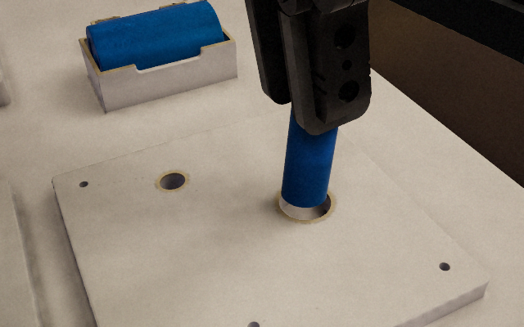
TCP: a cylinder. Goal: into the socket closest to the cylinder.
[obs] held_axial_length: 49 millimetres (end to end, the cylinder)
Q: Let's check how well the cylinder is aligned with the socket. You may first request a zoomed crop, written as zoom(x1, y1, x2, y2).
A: zoom(200, 120, 360, 280)
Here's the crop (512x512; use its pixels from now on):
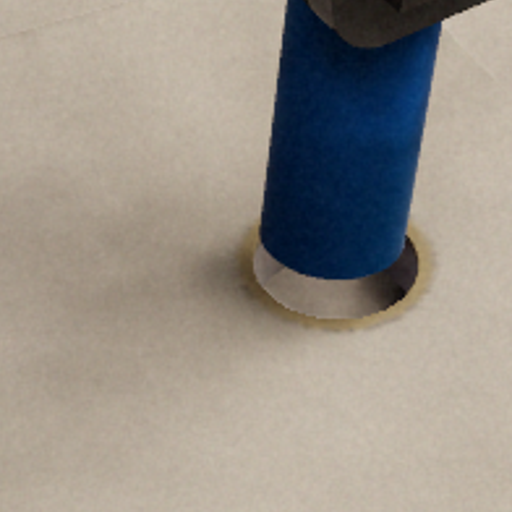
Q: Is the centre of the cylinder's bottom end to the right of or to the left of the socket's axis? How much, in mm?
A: left, 1 mm
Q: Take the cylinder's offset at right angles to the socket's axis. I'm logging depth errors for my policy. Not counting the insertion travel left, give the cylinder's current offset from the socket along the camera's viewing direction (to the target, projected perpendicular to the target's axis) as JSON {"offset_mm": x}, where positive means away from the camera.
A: {"offset_mm": -2}
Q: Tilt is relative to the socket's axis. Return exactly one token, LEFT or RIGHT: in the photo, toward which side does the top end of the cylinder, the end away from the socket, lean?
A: RIGHT
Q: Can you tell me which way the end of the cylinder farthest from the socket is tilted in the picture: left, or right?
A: Right
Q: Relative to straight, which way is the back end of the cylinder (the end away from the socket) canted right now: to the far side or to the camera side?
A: Far side
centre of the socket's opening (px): (335, 259)
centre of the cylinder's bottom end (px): (331, 240)
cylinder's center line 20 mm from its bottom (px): (354, 78)
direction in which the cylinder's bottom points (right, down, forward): [-0.08, 0.85, 0.53]
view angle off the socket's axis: 47 deg
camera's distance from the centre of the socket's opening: 20.0 cm
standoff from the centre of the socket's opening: 5 mm
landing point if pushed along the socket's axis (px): (330, 273)
